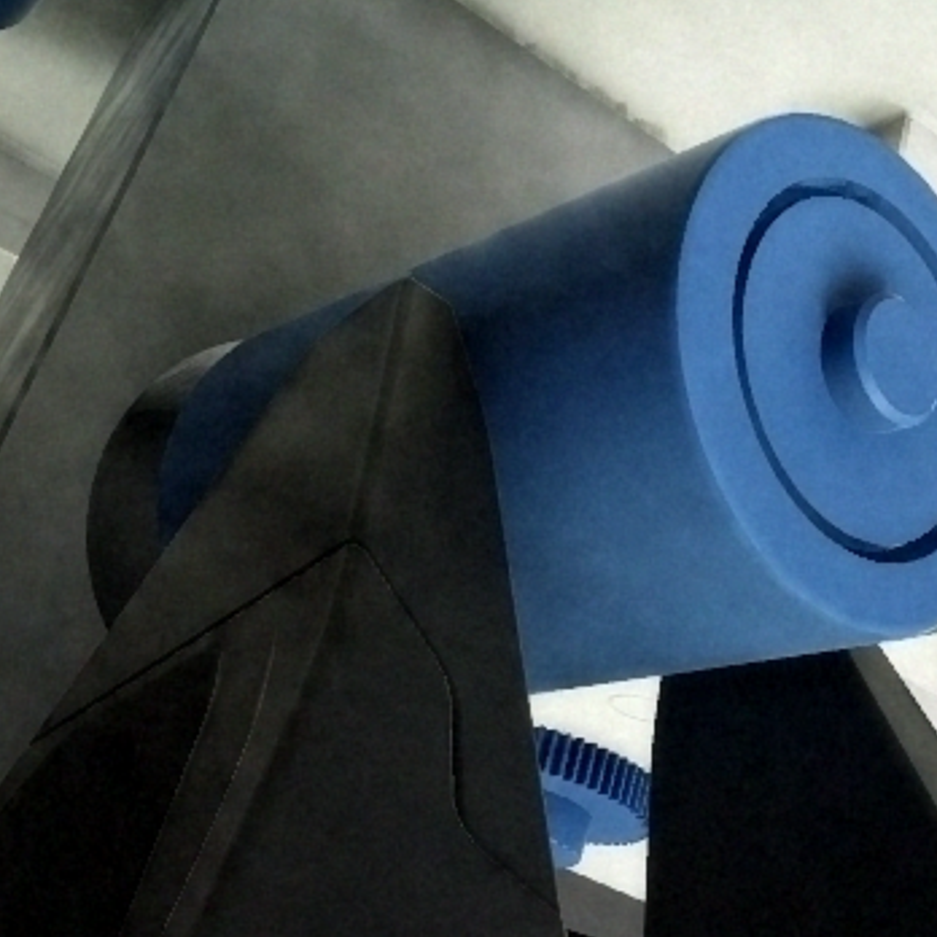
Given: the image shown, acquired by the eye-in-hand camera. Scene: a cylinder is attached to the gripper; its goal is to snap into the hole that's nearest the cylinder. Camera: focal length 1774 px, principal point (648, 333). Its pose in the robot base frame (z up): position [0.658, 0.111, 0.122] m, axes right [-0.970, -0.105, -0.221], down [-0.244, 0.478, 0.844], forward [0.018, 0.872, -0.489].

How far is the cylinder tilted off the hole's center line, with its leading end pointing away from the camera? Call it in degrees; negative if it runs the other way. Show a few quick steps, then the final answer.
Leading end at (330, 519)
50 mm back along its center line: (772, 393)
If it were straight, that would be at (700, 361)
The difference has a component of 57.5 px farther from the camera
At about 11.4 px/mm, that's 57.5 / 11.4 = 5.0 mm
Its rear end leans asin(5.0 / 50) = 6° that way, so its leading end points closer to the camera
So: -6

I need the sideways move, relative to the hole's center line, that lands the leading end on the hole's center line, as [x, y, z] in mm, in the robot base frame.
[-0.4, 0.2, 0.1]

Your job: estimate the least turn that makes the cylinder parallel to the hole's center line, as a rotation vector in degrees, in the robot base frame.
[-1, 1, 7]

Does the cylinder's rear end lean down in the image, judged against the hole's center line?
yes

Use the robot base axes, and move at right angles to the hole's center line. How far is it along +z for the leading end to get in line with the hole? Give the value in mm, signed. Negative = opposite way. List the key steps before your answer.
Move down in the image ≈ 0.4 mm, along [-0.60, 0.37, 0.70]
Move farther from the camera ≈ 0.2 mm, along [-0.60, 0.37, -0.71]
z: 0.4 × 0.7 + 0.2 × -0.71 = 0.1 mm
So: 0.1

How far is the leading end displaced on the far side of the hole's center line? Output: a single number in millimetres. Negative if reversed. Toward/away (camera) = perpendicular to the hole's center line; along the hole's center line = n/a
-0.2

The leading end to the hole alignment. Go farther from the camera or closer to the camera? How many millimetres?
farther, 0.2 mm

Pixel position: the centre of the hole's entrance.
(293, 540)

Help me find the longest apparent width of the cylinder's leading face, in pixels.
399 px

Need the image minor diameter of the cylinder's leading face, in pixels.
329 px

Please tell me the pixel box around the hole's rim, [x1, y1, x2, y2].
[86, 339, 472, 756]

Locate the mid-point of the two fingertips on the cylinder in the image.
(602, 448)

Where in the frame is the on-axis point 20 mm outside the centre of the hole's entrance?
(407, 492)

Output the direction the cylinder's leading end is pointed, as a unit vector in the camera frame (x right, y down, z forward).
[-0.69, 0.24, 0.68]

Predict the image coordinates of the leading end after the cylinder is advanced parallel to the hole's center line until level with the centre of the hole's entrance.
(289, 537)
